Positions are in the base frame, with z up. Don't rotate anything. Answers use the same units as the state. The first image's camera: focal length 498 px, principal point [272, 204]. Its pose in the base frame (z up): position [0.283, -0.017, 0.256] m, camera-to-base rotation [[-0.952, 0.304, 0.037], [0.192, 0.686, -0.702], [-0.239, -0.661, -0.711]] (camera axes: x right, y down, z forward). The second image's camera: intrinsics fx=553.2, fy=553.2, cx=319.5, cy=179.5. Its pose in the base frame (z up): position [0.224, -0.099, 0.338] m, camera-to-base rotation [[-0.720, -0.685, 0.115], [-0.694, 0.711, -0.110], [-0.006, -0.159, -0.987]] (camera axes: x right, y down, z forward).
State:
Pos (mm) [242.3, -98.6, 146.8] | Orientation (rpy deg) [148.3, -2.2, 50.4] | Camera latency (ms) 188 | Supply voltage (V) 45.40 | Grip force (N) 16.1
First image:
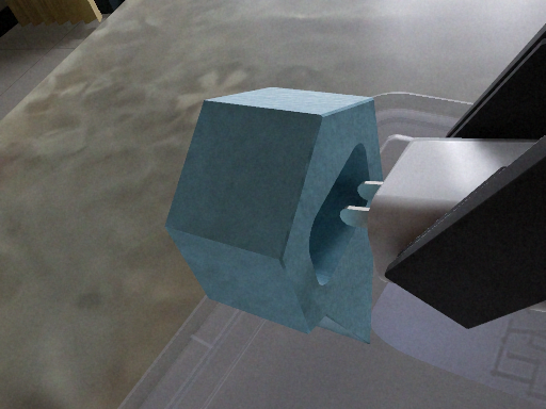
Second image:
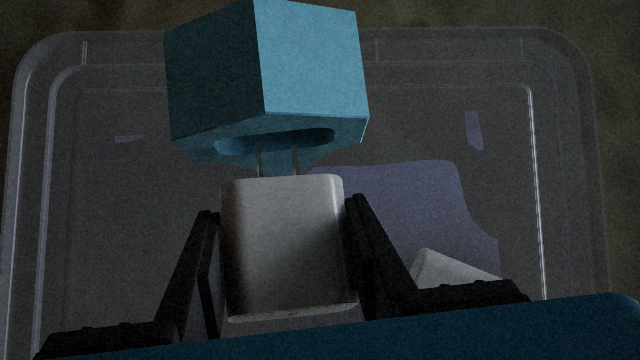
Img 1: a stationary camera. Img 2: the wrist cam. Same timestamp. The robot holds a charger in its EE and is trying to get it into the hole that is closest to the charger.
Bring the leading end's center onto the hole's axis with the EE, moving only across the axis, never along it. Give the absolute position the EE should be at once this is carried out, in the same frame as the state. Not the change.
[242.5, -98.3, 141.2]
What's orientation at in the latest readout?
[148.3, -2.2, 50.4]
